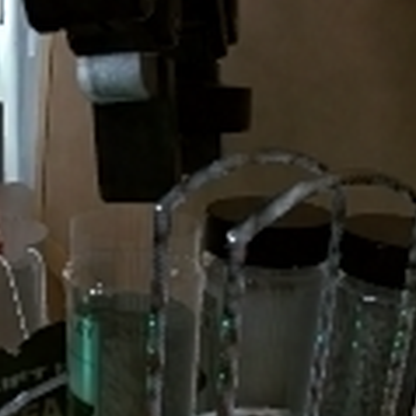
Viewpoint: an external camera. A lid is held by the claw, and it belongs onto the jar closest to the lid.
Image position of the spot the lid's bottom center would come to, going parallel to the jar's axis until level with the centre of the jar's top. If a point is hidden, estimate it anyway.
(170, 268)
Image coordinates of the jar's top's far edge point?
(136, 245)
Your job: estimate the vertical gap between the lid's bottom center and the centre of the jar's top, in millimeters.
45 mm
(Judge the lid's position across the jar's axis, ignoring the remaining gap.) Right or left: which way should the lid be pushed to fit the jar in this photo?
It should be pushed to the left.
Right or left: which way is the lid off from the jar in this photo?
It's off to the right.
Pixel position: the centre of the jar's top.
(134, 266)
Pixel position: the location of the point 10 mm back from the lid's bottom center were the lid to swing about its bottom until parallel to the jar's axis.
(176, 90)
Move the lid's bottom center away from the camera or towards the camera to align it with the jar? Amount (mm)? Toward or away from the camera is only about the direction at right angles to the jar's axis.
Hard to tell from this view: somewhere between 5 mm towards and 9 mm away. I'd look again from closer, or from another side.
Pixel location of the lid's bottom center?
(175, 124)
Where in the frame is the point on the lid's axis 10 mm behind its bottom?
(177, 90)
